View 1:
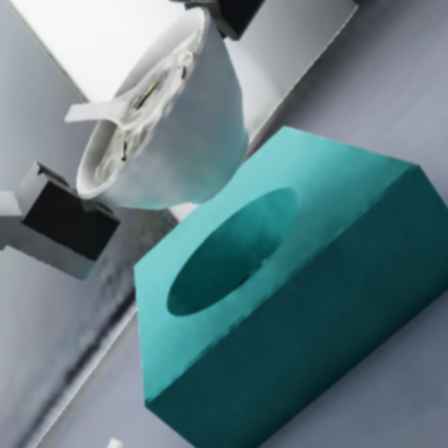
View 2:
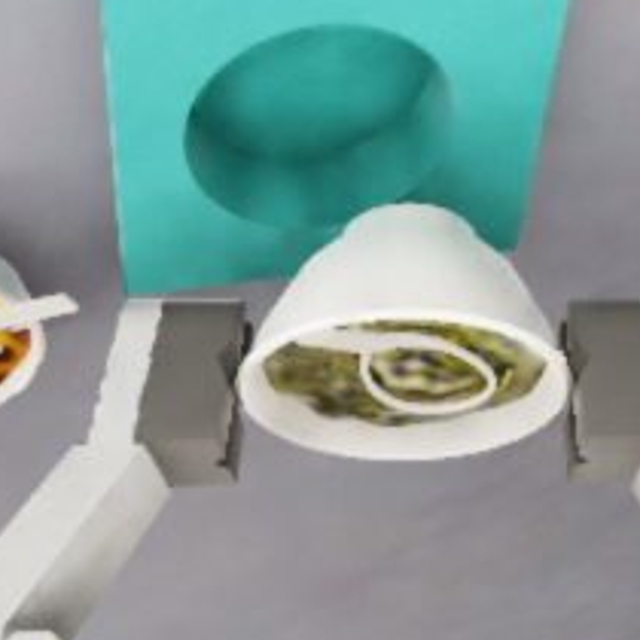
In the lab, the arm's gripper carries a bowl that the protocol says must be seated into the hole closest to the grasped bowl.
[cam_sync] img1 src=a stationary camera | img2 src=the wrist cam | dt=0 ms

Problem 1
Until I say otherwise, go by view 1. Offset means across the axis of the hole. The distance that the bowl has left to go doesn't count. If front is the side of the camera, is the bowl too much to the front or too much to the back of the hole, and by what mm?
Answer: Too much to the front, 6 mm.
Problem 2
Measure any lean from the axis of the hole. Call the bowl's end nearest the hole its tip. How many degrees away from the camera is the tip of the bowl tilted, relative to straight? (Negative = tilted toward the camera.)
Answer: 10°
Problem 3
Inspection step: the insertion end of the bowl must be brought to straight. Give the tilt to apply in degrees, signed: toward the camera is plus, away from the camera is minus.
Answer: 10°
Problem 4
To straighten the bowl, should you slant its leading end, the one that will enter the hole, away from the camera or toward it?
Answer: toward
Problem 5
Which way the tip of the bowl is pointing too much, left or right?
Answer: It points too much to the right.
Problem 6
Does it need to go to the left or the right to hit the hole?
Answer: left
